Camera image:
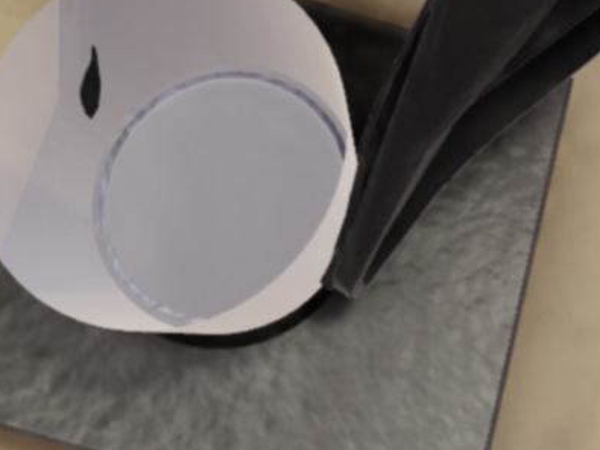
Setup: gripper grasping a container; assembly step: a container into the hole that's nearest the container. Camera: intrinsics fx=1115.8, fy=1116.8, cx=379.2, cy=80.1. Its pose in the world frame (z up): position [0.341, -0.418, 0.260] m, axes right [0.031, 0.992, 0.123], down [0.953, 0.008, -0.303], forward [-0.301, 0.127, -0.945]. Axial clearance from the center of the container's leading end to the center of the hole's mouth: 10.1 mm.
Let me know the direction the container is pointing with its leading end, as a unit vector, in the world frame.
[0.02, 0.23, -0.97]
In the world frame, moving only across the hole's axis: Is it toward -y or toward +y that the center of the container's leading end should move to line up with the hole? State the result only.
-y
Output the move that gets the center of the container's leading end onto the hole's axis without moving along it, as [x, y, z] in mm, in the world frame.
[0.4, -0.6, 0.0]
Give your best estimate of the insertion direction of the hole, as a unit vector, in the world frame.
[0.00, 0.00, -1.00]
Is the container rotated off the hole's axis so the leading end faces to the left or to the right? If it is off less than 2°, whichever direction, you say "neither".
right
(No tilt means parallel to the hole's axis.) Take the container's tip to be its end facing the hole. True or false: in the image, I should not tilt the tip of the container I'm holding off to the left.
False
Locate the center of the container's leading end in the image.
[226, 195]
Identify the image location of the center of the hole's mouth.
[223, 208]
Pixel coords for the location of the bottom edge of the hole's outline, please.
[217, 348]
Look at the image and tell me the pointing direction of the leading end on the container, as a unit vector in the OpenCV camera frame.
[0.11, 0.31, 0.94]
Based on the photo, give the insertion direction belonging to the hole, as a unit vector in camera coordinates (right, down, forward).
[-0.12, 0.30, 0.95]
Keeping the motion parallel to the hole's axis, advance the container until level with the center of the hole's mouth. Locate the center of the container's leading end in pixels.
[226, 206]
